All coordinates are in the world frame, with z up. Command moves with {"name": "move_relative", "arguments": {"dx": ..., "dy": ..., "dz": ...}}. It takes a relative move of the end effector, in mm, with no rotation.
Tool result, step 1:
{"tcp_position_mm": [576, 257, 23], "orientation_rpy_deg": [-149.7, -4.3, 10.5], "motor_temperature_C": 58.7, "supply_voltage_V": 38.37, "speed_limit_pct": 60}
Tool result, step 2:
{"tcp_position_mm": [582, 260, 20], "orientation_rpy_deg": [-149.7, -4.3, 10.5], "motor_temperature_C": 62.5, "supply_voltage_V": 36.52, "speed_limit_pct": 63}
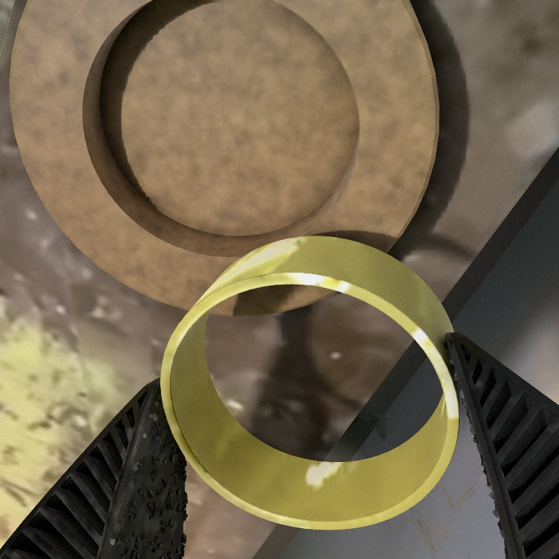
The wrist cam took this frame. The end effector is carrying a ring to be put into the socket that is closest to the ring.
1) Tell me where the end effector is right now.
[582, 260, 20]

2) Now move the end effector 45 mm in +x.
{"name": "move_relative", "arguments": {"dx": 45, "dy": 0, "dz": 0}}

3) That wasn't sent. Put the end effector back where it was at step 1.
{"name": "move_relative", "arguments": {"dx": -6, "dy": -3, "dz": 3}}
